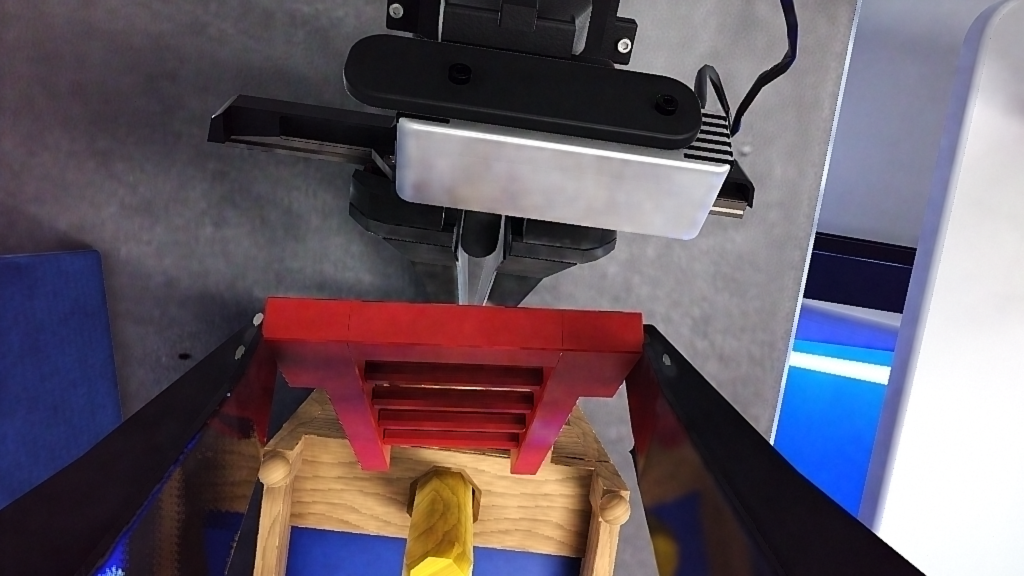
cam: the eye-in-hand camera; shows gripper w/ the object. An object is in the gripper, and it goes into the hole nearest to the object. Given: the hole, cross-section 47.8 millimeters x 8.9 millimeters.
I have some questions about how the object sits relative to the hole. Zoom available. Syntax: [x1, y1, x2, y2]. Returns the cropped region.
[300, 236, 640, 576]
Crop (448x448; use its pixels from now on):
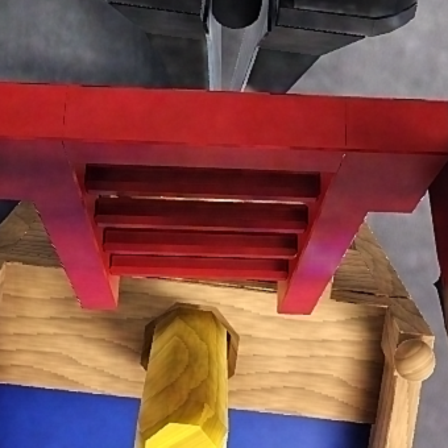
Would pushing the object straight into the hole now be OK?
Not yet. Tilt the object's rear end 30 degrees farther from the camera, pivoting on its leading end. Turn it 5 degrees clockwise, as seen from its rear end. Then guide it straight in.
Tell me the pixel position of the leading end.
(198, 299)
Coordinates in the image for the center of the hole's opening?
(201, 263)
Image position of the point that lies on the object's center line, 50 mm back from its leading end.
(201, 234)
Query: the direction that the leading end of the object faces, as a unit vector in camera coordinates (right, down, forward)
[-0.08, 0.42, 0.91]
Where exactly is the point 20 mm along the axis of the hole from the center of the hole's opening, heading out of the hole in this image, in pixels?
(200, 289)
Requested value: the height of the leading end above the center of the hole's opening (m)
0.0264 m
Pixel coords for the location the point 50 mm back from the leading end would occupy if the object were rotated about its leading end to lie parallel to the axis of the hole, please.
(190, 400)
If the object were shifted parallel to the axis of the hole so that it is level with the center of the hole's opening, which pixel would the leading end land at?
(200, 263)
